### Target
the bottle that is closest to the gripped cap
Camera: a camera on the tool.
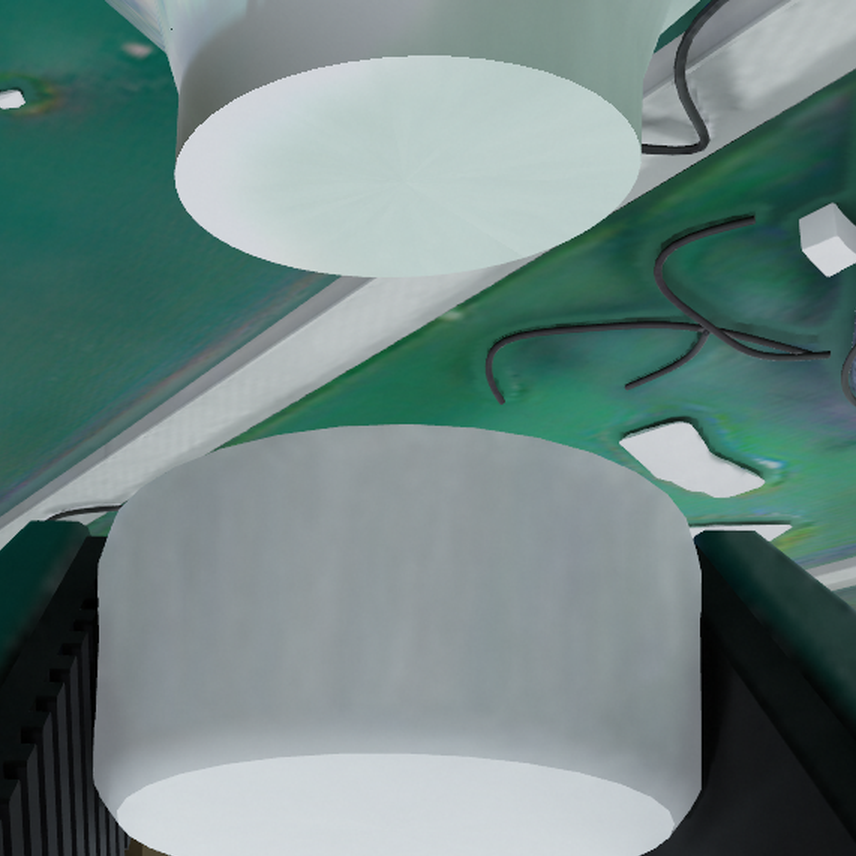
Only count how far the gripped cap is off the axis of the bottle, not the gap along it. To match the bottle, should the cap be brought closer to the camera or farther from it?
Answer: Farther
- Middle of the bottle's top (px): (404, 182)
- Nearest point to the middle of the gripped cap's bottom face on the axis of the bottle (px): (405, 574)
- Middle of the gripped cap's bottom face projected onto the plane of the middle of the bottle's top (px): (393, 154)

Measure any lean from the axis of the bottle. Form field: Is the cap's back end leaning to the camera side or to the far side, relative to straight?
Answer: The back end leans 9° to the camera side.

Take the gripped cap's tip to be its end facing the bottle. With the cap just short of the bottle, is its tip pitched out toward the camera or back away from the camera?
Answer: Back away from the camera
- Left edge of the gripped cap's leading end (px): (106, 561)
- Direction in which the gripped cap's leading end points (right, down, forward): [0.04, -0.96, 0.27]

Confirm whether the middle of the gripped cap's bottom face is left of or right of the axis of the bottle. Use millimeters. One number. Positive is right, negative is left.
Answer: -0.7

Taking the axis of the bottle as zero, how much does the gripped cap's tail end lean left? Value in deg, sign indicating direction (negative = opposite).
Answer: +1

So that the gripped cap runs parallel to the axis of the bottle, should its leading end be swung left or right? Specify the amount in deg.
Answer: Left, 1°
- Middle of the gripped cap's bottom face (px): (394, 560)
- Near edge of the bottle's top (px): (405, 54)
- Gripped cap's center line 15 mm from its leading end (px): (391, 797)
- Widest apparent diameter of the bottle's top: 465 px
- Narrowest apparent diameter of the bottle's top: 220 px
